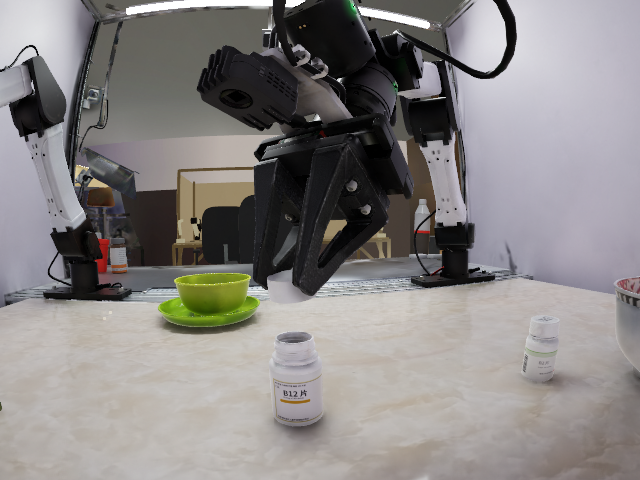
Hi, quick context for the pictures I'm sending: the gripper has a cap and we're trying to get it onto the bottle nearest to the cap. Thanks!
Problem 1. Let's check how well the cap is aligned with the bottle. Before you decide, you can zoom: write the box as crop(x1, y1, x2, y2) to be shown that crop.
crop(240, 260, 350, 370)
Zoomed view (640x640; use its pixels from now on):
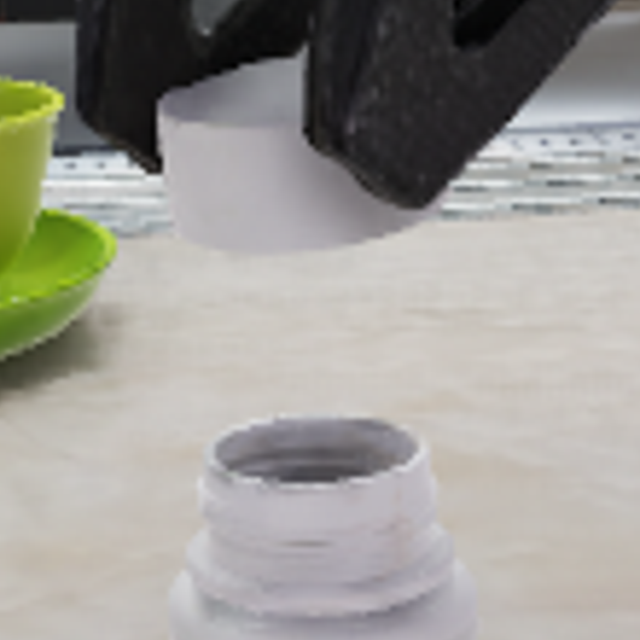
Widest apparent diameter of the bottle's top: 228 px
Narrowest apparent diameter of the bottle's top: 74 px
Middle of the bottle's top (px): (315, 447)
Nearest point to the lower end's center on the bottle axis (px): (305, 198)
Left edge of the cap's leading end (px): (170, 222)
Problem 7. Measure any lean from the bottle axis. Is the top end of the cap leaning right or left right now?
Left
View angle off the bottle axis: 71 degrees
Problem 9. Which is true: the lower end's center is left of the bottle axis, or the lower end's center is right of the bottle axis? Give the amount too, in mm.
Right, 0.5 mm
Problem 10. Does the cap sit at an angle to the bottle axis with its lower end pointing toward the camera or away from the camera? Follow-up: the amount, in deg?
Away, 5 degrees
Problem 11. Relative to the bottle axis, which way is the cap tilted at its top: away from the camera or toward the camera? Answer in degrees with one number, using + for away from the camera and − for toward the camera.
-5
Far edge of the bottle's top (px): (314, 412)
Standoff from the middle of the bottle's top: 27.4 mm
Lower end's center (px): (311, 207)
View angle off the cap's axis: 73 degrees
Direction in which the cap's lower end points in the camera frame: [0.10, 0.99, 0.13]
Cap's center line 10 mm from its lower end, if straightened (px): (307, 110)
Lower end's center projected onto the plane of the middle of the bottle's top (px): (320, 462)
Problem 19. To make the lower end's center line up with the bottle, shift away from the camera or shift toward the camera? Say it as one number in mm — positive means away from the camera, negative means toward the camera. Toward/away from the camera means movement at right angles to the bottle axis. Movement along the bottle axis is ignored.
4.9
